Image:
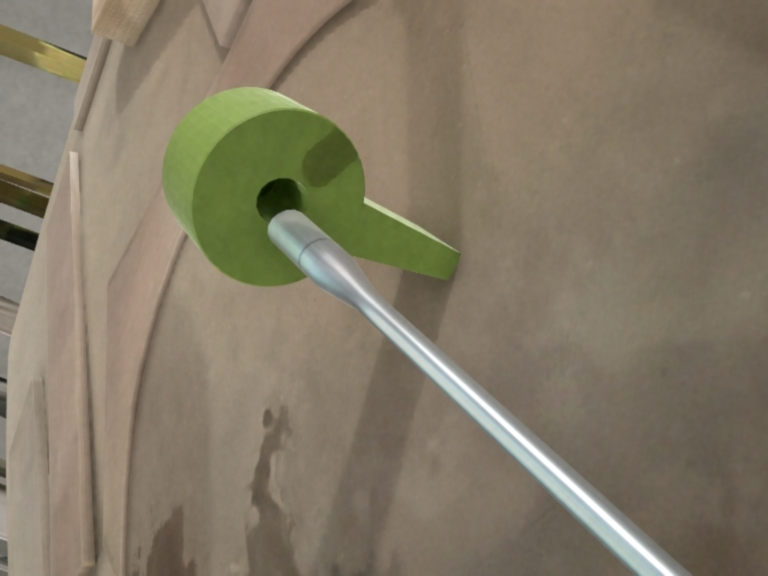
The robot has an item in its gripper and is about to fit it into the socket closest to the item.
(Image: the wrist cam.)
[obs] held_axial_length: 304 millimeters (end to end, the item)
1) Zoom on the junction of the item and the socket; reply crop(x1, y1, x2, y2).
crop(170, 110, 390, 330)
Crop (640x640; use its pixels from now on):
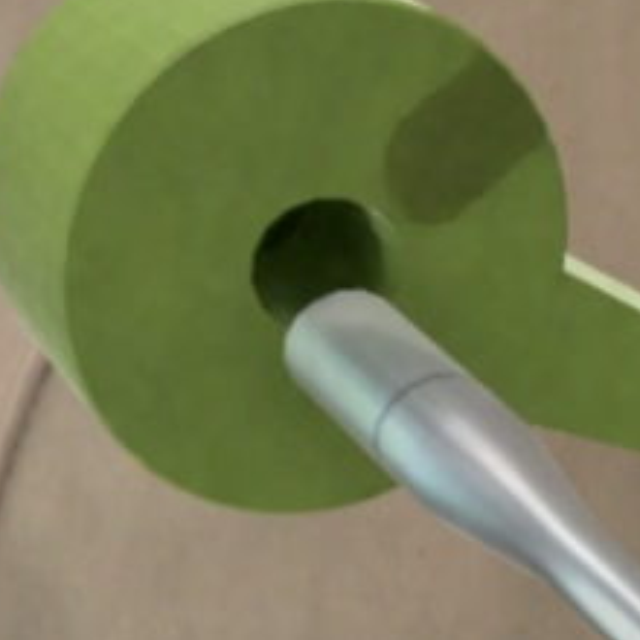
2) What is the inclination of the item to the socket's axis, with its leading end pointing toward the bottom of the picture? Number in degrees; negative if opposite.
-8
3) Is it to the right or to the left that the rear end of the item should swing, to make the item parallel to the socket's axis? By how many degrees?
Left, 6 degrees
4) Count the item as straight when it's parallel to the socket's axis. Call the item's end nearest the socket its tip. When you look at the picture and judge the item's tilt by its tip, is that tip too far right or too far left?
The tip is too far left.
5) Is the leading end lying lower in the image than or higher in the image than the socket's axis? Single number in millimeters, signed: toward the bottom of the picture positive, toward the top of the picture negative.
+3.6
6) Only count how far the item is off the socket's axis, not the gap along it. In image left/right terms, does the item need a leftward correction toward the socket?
No
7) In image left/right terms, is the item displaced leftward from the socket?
Yes
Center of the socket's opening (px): [329, 268]
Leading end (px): [342, 342]
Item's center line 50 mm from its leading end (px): [596, 570]
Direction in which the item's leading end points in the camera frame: [-0.58, -0.50, 0.65]
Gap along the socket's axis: 13.6 mm
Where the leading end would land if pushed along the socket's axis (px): [297, 303]
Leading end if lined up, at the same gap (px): [375, 306]
